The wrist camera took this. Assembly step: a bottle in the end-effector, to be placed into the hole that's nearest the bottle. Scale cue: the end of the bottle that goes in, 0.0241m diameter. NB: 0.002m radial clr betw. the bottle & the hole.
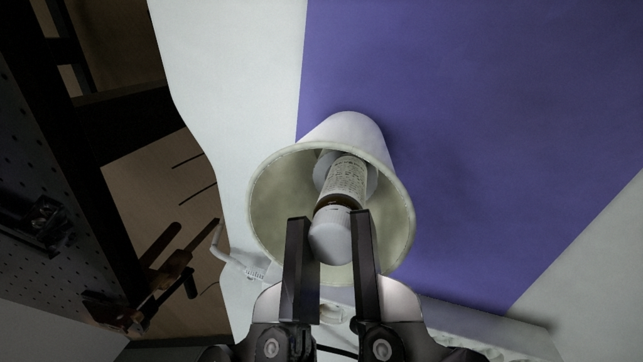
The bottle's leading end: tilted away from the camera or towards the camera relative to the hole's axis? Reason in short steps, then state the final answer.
Leading end at [349, 169]
50 mm back along its center line: [339, 207]
If it were straight, that would be at [338, 215]
The difference has a component of 7.4 px towards the camera
At about 1.59 px/mm, that's 7.4 / 1.59 = 4.7 mm
Its back end leans asin(4.7 / 50) = 5° that way, so its leading end points away from the camera
=> Away
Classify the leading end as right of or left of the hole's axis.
Right
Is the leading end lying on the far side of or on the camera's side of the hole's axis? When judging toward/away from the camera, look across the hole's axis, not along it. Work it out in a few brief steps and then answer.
Leading end at [349, 169], hole at [344, 179]
Gap along the axis ≈ 3.2 mm
Pushed straight in, it lands at [349, 167]
Its miss has a component of 13.3 px towards the camera
Scale that way ≈ 1.26 px/mm
Offset = 13.3 / 1.26 = 10.6 mm
=> Camera's side
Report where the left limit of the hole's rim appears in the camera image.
[324, 175]
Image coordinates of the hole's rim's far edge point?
[340, 195]
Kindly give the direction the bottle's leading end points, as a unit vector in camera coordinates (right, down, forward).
[0.19, -0.42, 0.89]
